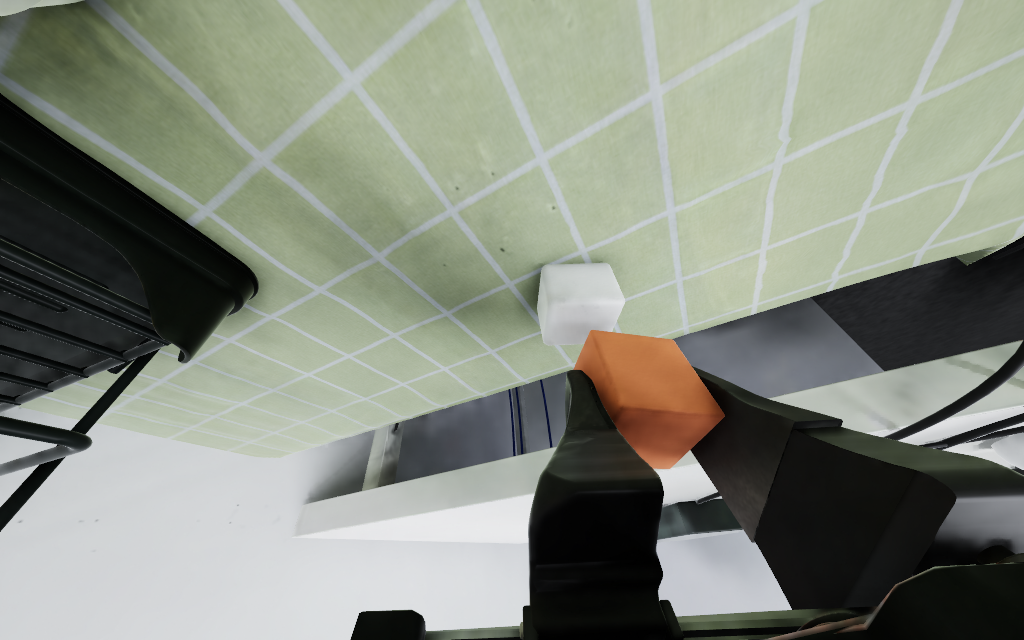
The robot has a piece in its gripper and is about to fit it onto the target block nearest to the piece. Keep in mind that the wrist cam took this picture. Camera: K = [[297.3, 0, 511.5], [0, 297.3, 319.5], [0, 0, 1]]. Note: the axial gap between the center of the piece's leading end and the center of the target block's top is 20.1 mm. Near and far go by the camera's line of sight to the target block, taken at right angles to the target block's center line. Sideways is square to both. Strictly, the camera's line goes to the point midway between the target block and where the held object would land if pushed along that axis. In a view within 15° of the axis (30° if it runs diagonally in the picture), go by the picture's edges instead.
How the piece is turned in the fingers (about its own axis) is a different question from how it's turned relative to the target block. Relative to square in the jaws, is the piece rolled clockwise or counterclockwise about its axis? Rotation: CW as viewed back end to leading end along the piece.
clockwise

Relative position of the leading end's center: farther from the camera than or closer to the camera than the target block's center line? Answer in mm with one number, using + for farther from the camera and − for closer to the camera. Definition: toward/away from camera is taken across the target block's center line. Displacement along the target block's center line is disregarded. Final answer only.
5

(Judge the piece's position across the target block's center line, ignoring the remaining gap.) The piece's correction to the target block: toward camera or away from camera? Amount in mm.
Toward camera, 5 mm.

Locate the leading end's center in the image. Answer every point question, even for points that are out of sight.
[615, 364]

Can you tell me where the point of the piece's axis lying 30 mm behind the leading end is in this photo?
[642, 427]

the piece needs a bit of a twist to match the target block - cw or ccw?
ccw

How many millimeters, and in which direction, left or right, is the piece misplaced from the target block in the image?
9 mm, right

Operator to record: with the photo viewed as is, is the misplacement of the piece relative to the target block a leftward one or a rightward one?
Rightward

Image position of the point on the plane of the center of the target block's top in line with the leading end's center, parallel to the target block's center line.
[602, 327]

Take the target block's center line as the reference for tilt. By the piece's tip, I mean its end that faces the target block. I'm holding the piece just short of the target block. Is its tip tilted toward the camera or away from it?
Away from the camera.

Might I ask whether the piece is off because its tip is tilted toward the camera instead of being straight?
No

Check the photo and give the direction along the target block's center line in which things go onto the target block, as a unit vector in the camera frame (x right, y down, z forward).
[-0.07, -0.77, 0.64]

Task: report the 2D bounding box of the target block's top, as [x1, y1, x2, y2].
[544, 302, 627, 347]
